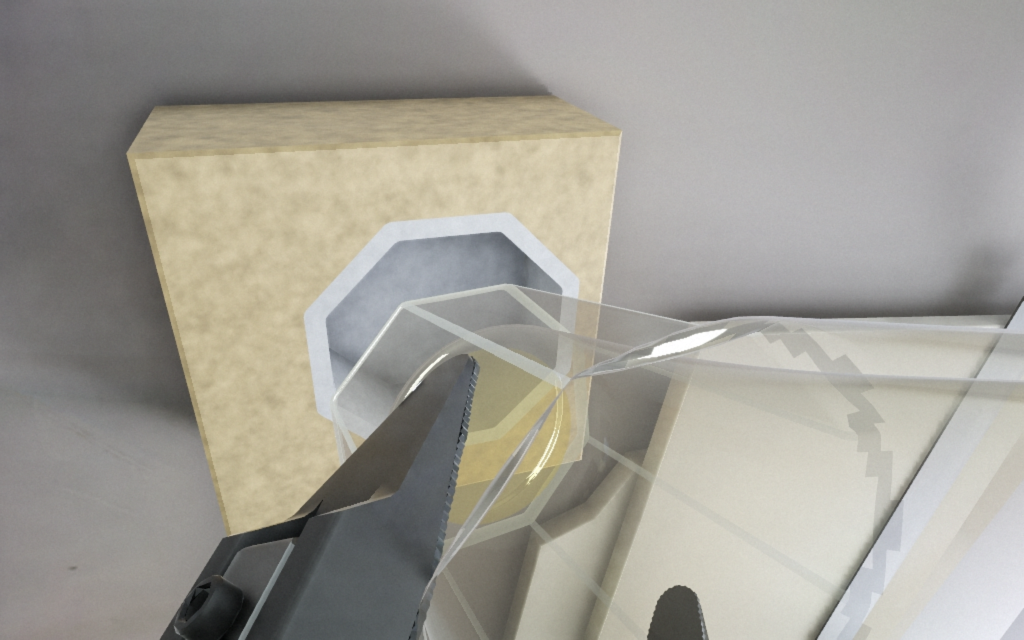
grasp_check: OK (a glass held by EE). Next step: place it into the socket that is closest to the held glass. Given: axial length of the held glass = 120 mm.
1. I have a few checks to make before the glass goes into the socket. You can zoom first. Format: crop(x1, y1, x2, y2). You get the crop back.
crop(150, 40, 750, 640)
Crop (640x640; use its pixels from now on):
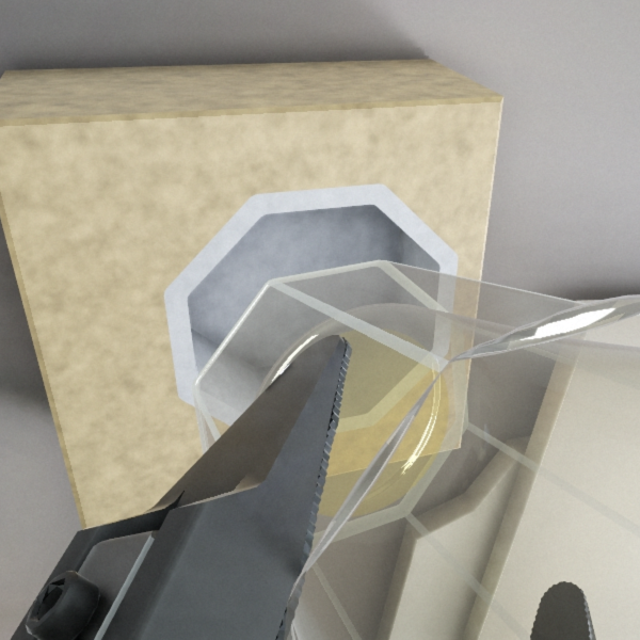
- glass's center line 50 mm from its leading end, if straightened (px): (428, 602)

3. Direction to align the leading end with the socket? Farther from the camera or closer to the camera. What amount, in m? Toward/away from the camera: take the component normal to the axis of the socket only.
farther, 0.0015 m
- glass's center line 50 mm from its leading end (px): (466, 513)

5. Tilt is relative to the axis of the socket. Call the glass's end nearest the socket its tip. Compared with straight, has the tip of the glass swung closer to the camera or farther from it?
farther

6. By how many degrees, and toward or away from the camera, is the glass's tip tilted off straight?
14 degrees, away from the camera.
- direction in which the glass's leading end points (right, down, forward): [-0.43, -0.19, 0.88]
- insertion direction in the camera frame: [-0.33, -0.48, 0.81]
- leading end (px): (339, 403)
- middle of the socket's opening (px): (321, 325)
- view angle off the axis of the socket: 35°

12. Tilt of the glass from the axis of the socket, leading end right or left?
left

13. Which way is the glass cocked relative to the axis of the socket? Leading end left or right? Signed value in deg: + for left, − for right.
+12
